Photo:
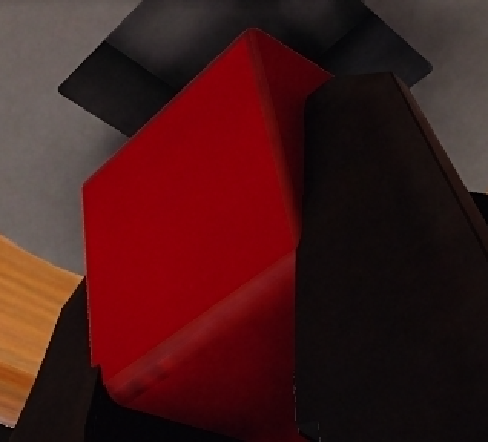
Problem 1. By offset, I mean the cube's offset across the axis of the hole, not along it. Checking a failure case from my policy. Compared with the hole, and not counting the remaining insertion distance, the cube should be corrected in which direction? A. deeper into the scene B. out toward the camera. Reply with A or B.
B
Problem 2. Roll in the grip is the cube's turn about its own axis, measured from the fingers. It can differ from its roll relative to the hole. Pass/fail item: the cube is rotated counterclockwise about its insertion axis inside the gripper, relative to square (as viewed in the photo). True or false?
True
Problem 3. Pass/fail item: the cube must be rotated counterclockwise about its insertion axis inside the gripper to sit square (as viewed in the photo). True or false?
False
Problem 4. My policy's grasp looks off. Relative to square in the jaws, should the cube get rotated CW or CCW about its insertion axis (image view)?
CW
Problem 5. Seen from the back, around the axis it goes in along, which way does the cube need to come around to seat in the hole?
Clockwise
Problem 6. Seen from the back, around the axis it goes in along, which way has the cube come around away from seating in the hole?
Counterclockwise
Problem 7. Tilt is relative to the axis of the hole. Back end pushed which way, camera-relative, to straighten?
Toward the camera.
